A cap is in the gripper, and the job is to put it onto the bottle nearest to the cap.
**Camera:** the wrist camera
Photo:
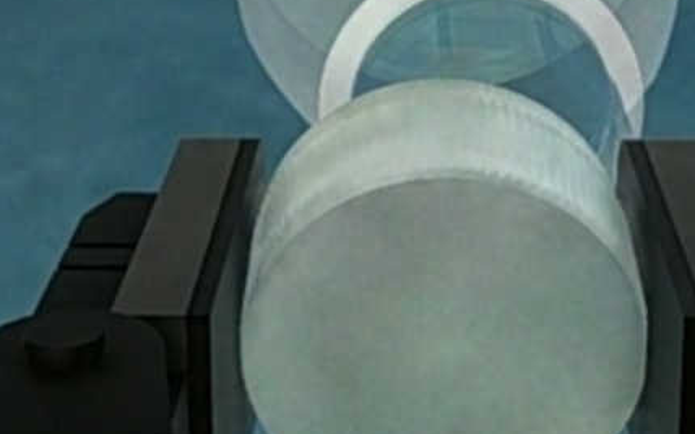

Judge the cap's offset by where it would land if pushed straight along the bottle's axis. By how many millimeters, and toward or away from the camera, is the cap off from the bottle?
2.5 mm away from the camera.
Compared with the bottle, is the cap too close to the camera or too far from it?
Too far
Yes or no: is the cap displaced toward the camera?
No
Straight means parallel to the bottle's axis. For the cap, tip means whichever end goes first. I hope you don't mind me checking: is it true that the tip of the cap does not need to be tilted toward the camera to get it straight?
Yes
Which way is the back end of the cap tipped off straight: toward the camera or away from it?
The back end is tipped away from the camera.
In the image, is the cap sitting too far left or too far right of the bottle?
Left
